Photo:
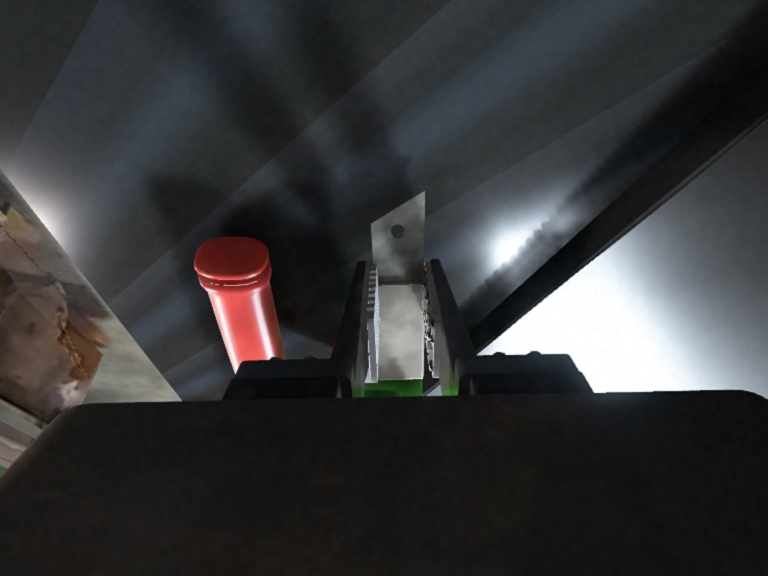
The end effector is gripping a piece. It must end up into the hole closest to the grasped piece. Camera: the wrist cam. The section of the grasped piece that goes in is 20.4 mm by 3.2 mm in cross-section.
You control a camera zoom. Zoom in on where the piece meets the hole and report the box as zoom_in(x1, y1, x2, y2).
zoom_in(270, 200, 510, 440)
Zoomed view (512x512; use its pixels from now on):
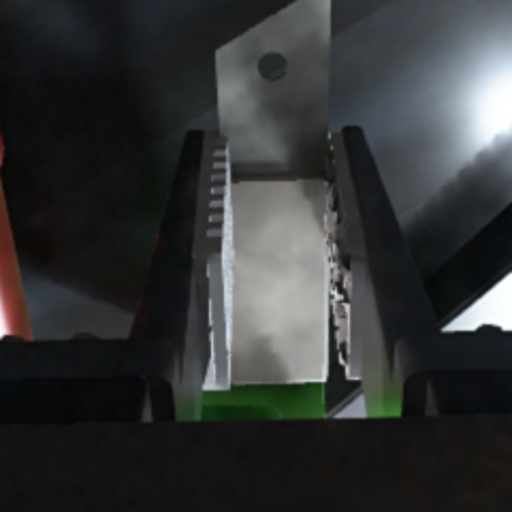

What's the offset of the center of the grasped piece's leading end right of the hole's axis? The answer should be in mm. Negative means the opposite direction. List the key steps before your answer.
Leading end at (276, 383), hole at (227, 418)
Gap along the axis ≈ 8.4 mm
Pushed straight in, it lands at (271, 400)
Its miss has a component of 38.3 px right
Scale that way ≈ 4.81 px/mm
Offset = 38.3 / 4.81 = 8.0 mm
Answer: 8.0

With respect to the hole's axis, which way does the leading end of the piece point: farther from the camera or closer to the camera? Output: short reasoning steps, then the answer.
Leading end at (276, 383)
50 mm back along its center line: (279, 176)
If it were straight, that would be at (316, 250)
The difference has a component of 73.6 px farther from the camera
At about 4.87 px/mm, that's 73.6 / 4.87 = 15.1 mm
Its rear end leans asin(15.1 / 50) = 18° that way, so its leading end points closer to the camera
Answer: closer

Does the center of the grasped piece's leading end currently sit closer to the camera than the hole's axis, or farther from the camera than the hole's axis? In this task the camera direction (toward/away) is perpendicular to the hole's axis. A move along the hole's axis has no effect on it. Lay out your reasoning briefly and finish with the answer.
Leading end at (276, 383), hole at (227, 418)
Gap along the axis ≈ 8.4 mm
Pushed straight in, it lands at (271, 400)
Its miss has a component of 28.7 px farther from the camera
Scale that way ≈ 4.51 px/mm
Offset = 28.7 / 4.51 = 6.4 mm
Answer: farther

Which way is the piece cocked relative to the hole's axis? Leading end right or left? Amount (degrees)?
10 degrees right

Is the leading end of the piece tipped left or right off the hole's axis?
right
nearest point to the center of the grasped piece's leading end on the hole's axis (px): (231, 401)
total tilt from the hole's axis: 21 degrees
